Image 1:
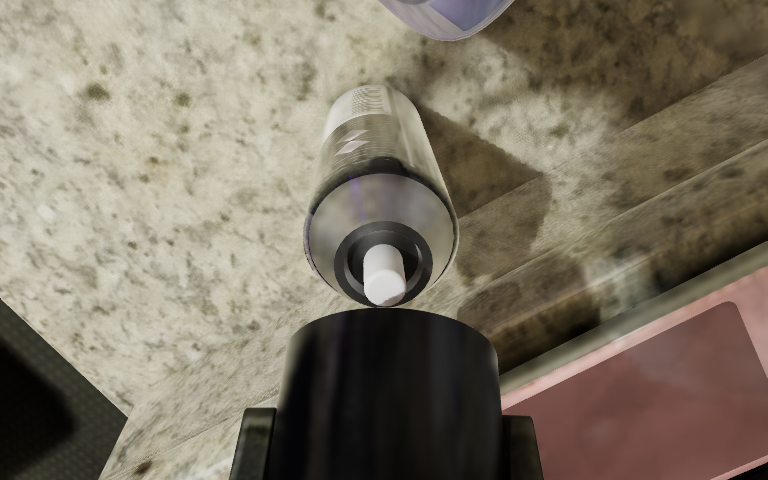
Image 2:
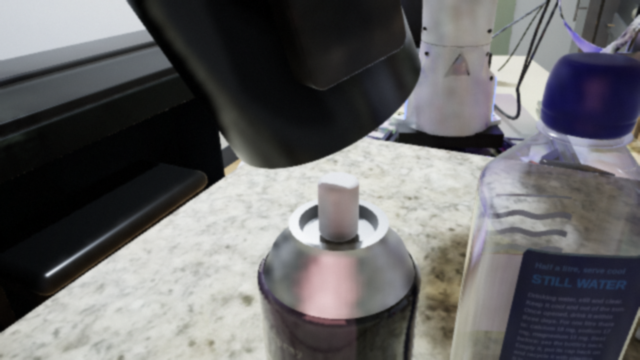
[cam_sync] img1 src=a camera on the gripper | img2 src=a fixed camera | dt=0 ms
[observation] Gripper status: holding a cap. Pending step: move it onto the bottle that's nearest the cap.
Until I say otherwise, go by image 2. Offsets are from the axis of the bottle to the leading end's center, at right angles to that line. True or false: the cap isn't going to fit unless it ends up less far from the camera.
False
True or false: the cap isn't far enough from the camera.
True
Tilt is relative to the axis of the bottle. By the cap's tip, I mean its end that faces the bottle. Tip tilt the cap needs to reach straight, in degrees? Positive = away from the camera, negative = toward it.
-12°
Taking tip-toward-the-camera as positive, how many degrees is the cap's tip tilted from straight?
-12 degrees
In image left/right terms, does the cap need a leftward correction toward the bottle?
No
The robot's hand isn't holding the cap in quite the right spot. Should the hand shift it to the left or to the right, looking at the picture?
It should shift it to the right.
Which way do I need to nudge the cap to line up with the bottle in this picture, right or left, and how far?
Right, 4.2 mm
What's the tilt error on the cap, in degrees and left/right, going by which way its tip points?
23° right
